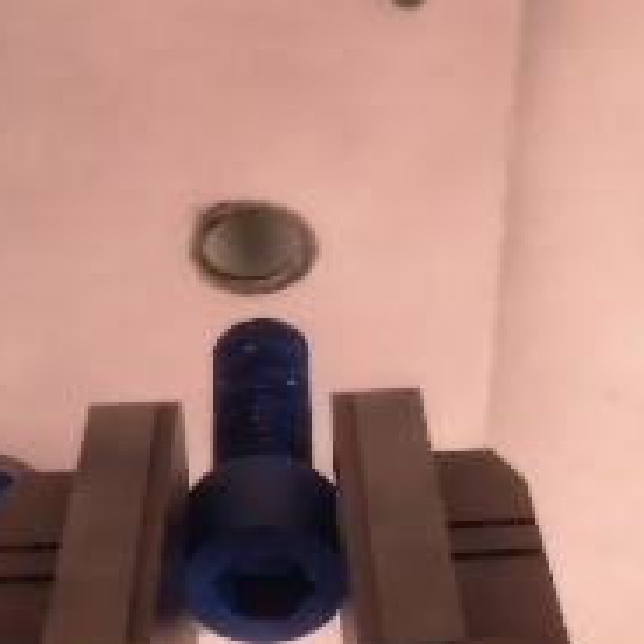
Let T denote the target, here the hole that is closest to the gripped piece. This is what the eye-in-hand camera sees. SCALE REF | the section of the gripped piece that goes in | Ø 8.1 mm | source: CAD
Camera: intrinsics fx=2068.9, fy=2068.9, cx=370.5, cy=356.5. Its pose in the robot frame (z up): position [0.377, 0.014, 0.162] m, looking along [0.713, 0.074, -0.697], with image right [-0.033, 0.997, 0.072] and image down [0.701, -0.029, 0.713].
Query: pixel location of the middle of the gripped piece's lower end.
(260, 352)
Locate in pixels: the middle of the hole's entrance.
(250, 248)
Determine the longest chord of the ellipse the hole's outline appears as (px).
91 px
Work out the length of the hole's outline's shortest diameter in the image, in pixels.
68 px
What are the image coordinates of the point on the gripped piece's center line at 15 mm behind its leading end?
(262, 470)
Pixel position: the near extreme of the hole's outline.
(249, 213)
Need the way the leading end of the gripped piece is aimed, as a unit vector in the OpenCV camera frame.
[-0.05, -0.63, 0.78]
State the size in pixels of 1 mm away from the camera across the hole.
7.7
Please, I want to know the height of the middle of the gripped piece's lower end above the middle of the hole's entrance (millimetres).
23.3 mm
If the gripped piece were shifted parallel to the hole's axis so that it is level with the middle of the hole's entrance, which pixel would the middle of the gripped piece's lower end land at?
(251, 173)
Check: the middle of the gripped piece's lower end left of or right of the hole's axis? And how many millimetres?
Right, 0.4 mm
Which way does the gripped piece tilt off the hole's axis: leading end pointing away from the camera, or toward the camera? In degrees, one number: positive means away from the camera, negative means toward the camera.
7
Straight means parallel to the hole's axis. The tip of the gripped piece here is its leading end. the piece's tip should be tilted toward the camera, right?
yes
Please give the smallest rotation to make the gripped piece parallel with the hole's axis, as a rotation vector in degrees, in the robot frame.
[-1, 7, 0]
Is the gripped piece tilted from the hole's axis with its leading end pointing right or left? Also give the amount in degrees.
Right, 1 deg
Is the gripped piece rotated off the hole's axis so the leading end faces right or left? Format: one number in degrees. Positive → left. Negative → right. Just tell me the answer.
-1
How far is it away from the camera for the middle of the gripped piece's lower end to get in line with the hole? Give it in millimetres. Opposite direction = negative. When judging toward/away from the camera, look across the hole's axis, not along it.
9.5
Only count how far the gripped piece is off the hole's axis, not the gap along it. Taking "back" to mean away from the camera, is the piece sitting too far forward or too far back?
too far forward
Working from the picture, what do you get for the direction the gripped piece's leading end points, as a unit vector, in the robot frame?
[0.12, 0.02, -0.99]
